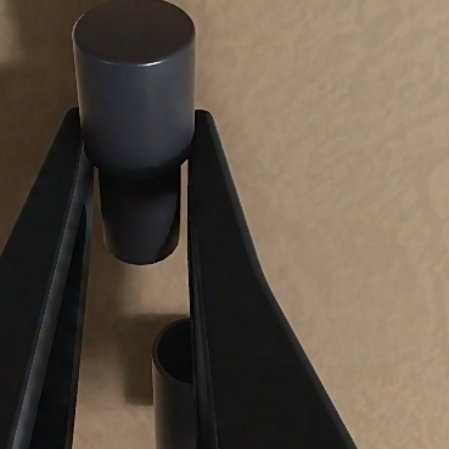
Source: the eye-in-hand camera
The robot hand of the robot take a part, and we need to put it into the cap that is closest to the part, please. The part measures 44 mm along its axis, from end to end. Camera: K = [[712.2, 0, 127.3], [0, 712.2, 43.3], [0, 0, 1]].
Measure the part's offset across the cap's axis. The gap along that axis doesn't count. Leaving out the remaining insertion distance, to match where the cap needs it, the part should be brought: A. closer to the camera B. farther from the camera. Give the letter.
B
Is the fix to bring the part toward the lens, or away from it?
Away from the lens, 4.5 mm.
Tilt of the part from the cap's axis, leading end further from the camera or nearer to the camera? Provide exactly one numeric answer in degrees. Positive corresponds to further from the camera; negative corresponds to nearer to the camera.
8.2
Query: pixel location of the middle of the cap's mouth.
(195, 351)
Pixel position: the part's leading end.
(141, 233)
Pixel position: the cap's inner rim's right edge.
(233, 351)
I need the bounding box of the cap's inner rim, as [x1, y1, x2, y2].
[156, 320, 233, 384]
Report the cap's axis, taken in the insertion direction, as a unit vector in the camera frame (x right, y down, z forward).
[0.04, 0.89, 0.44]
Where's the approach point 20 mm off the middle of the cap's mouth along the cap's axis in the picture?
(195, 277)
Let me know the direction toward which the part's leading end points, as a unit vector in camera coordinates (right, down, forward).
[0.04, 0.82, 0.57]
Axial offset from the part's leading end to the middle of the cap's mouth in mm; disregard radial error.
34.7 mm
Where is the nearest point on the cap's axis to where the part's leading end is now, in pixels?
(195, 216)
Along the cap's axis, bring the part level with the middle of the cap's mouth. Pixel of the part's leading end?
(147, 369)
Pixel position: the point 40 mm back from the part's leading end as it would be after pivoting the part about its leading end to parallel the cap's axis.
(132, 28)
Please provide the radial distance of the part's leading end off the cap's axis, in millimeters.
10.6 mm
